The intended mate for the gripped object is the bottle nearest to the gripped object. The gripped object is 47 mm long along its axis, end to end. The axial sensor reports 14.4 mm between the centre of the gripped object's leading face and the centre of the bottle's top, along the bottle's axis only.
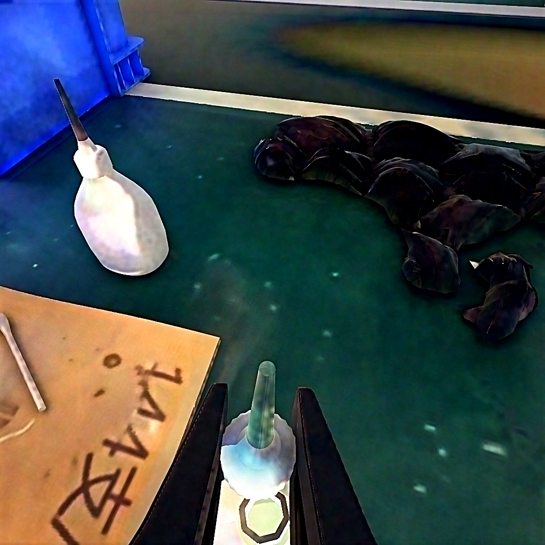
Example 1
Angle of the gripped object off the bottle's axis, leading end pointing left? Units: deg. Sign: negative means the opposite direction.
5

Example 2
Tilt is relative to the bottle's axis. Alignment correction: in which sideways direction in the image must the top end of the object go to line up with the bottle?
Left

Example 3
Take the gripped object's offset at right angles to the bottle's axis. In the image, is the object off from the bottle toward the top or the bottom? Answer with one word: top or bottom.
top

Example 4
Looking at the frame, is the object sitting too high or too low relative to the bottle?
Too high

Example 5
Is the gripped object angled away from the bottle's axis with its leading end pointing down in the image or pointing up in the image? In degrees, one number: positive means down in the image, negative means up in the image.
-1

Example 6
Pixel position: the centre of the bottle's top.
(263,513)

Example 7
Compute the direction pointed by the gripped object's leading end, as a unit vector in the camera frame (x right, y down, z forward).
[-0.06, 0.63, 0.77]

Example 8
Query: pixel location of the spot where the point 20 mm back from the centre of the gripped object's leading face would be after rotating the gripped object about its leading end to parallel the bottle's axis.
(249,430)

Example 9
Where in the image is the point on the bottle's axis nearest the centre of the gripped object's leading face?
(260,501)
